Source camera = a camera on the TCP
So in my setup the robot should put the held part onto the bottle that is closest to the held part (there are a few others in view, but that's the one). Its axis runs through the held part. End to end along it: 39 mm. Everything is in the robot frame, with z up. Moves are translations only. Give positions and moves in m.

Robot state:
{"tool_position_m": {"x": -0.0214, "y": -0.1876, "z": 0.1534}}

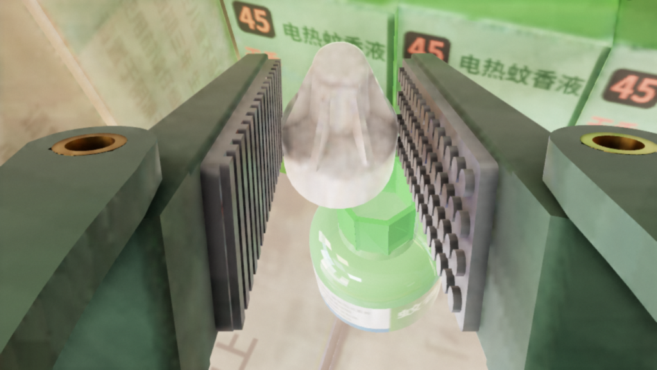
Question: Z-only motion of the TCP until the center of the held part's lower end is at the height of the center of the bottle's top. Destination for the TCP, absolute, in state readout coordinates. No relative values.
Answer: {"x": -0.0214, "y": -0.1876, "z": 0.1481}
